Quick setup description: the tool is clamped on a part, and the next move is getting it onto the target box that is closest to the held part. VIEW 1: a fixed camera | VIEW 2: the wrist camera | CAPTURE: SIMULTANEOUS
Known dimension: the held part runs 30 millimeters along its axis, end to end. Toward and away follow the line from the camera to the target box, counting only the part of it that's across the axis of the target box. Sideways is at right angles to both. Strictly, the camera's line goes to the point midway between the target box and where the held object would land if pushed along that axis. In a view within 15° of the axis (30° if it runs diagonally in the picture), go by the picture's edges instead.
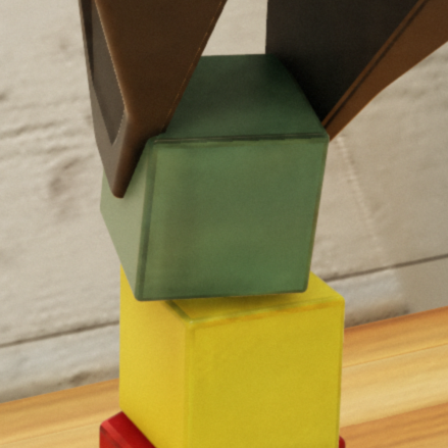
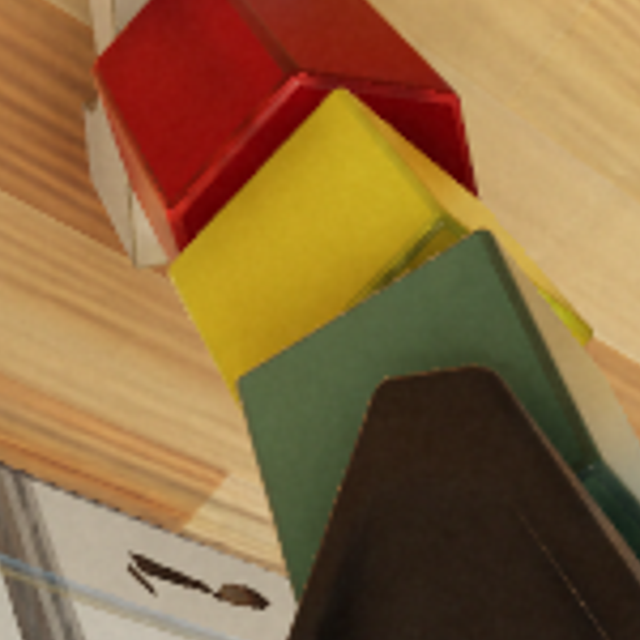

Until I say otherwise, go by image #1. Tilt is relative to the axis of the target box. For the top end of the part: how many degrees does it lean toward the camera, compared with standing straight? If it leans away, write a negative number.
+9.3°

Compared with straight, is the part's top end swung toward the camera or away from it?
The top end is swung toward the camera.

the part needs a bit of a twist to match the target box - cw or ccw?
ccw

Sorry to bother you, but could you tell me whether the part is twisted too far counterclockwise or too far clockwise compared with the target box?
Clockwise

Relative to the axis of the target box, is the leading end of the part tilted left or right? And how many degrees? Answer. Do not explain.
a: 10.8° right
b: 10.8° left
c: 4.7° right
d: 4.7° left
d

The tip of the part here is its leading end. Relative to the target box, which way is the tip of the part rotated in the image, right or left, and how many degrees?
Left, 4.7 degrees

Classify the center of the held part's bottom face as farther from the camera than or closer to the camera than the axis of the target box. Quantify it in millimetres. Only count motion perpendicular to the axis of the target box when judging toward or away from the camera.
1.1 mm closer

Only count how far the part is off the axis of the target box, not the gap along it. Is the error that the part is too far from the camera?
No

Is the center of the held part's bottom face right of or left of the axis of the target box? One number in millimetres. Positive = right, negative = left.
-5.3

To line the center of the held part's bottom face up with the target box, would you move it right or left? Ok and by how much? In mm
5.3 mm right
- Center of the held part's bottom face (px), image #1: [200, 252]
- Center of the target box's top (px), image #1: [232, 275]
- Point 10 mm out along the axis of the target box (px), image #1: [233, 220]
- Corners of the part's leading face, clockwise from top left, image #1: [97, 211], [261, 204], [308, 295], [134, 305]
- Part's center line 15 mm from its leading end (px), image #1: [209, 175]
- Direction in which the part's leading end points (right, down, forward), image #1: [-0.08, 0.86, 0.50]
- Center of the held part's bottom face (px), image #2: [427, 376]
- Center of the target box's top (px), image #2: [430, 380]
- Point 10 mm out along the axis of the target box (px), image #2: [472, 438]
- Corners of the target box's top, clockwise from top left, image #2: [448, 214], [600, 339], [416, 522], [244, 421]
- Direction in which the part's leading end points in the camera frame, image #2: [-0.29, -0.58, 0.76]
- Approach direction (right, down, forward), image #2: [-0.42, -0.46, 0.78]
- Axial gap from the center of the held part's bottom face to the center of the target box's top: 4.5 mm
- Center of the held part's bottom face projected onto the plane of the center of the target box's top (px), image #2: [408, 350]
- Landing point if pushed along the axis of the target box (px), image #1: [200, 277]

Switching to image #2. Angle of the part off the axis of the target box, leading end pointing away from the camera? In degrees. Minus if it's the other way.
-3.0
